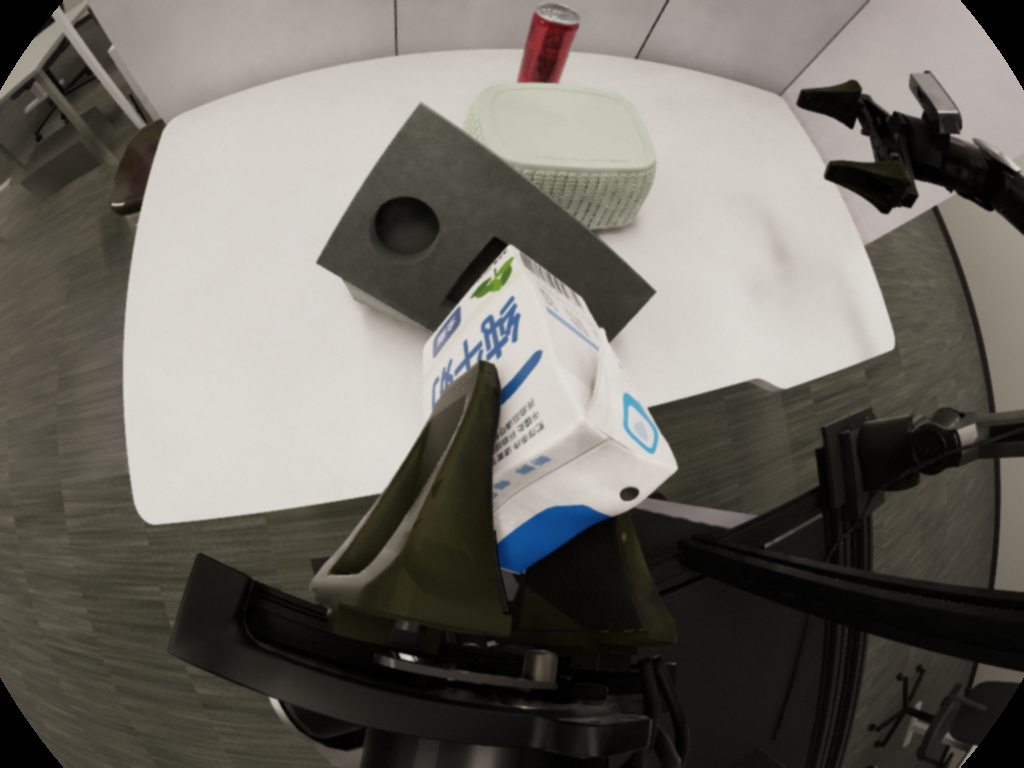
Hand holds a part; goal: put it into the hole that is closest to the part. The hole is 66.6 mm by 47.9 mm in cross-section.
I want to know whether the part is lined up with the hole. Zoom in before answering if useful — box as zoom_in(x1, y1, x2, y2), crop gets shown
zoom_in(280, 90, 810, 620)
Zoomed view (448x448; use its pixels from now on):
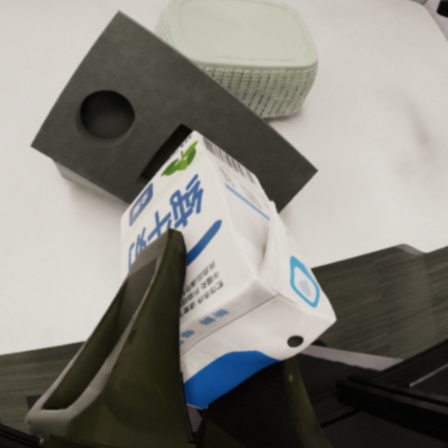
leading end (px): (186, 193)
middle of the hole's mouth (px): (178, 167)
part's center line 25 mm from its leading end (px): (191, 217)
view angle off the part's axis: 29°
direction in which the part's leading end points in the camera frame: [-0.12, -0.61, 0.78]
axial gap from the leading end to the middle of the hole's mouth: 104 mm
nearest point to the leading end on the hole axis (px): (197, 231)
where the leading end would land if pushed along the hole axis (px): (170, 140)
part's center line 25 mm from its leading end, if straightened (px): (193, 214)
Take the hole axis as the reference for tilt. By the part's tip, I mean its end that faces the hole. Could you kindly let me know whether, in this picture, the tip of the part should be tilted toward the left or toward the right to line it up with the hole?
The tip should be tilted toward the left.
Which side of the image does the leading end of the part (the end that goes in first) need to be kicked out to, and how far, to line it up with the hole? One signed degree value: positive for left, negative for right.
3°
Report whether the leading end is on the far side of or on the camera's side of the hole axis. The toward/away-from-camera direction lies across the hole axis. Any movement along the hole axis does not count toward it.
camera's side
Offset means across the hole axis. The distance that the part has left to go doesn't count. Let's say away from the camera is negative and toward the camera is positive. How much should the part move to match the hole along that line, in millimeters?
-26 mm
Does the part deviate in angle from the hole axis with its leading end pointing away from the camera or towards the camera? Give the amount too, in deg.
3° towards
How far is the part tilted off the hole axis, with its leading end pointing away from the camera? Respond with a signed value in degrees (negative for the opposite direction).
-3
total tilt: 4°
